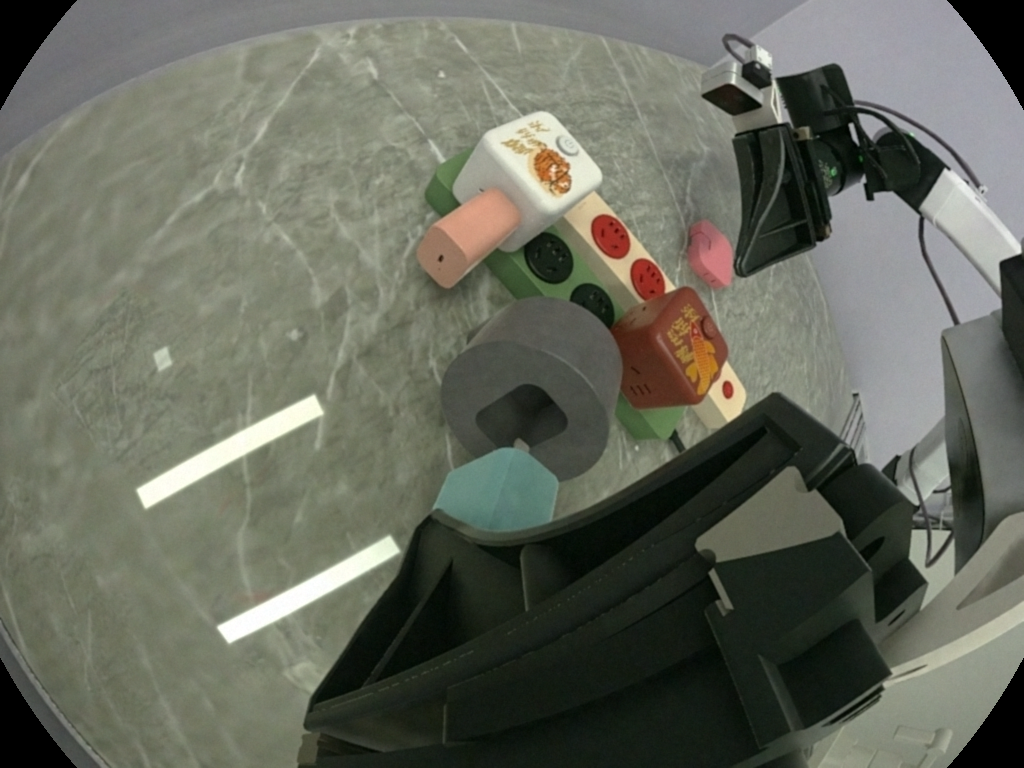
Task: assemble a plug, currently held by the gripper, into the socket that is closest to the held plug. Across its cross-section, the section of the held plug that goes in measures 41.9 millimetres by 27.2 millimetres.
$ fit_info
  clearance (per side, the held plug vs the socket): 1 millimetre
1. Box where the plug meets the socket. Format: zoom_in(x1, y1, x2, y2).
zoom_in(360, 290, 680, 610)
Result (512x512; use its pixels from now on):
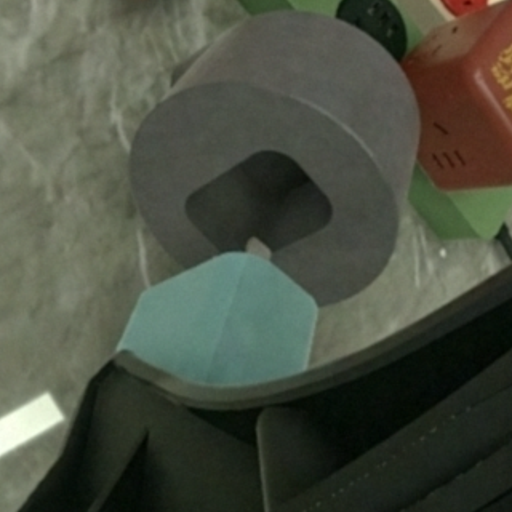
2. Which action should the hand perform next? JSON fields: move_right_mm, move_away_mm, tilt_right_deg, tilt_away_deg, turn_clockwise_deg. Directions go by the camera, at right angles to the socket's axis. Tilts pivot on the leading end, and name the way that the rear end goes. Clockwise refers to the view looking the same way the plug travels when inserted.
{"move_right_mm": -2.1, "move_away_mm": 11.6, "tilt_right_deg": -7, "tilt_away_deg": -4, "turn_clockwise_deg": -1}
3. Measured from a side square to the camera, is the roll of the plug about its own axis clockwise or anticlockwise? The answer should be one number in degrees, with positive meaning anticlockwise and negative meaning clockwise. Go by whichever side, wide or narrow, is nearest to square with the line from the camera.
-33
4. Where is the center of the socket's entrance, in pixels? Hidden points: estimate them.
(255, 210)
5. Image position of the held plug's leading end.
(242, 252)
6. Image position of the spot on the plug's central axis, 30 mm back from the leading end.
(208, 356)
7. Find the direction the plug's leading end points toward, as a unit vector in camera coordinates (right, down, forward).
[0.24, -0.64, 0.73]
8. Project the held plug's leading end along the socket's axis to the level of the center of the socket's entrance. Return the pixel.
(276, 186)
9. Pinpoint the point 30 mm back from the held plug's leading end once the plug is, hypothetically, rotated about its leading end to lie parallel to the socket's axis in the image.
(194, 344)
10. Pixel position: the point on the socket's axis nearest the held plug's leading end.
(220, 275)
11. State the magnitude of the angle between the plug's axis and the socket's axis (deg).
8°
